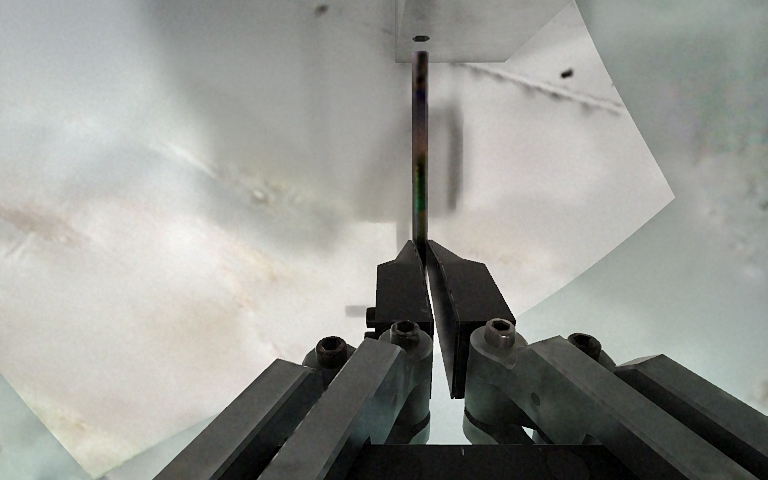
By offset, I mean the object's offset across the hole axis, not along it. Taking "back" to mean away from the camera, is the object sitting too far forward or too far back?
too far forward
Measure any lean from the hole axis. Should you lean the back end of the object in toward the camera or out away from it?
toward
